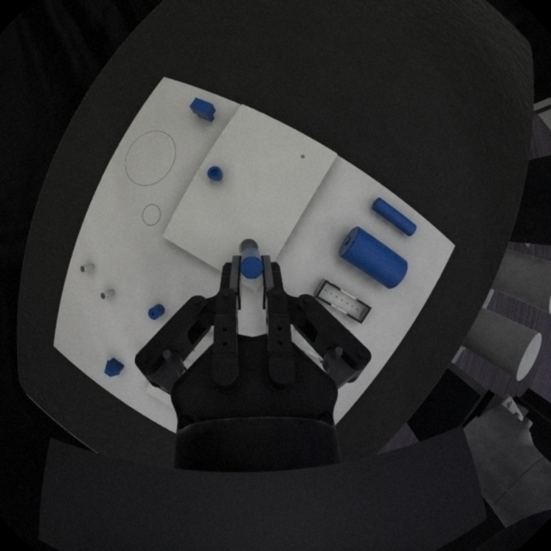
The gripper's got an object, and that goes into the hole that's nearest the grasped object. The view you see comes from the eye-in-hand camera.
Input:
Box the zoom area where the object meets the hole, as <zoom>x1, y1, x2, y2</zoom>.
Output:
<zoom>200, 200, 300, 300</zoom>
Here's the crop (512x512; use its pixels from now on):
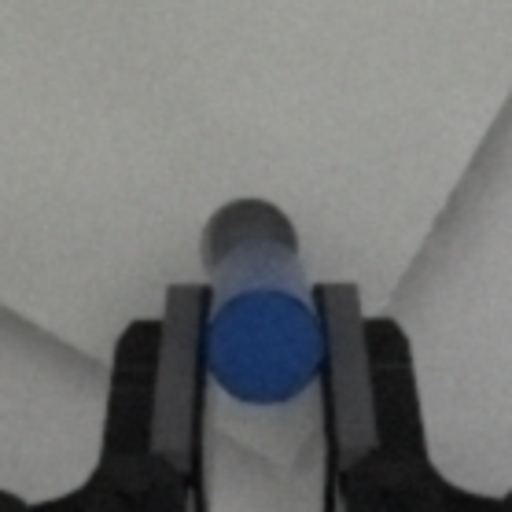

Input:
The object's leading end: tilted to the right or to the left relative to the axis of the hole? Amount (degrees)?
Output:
Left, 6°

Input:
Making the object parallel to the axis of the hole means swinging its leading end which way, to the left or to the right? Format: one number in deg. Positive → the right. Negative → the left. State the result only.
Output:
6

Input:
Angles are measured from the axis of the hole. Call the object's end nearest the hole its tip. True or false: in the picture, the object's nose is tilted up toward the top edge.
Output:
True

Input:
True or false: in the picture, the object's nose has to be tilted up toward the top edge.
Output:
False

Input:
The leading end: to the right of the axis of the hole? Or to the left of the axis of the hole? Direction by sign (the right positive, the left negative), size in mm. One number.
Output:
2.5

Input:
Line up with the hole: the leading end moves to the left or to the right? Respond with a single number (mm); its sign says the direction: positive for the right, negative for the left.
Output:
-2.5

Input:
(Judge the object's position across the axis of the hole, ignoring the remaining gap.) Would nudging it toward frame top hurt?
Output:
No

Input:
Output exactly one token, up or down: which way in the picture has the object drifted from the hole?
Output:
down
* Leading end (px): (260, 285)
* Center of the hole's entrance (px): (248, 247)
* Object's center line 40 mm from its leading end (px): (263, 334)
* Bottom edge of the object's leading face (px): (261, 331)
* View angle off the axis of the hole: 6°
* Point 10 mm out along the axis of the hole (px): (242, 250)
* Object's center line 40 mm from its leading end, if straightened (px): (233, 307)
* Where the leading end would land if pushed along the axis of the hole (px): (262, 283)
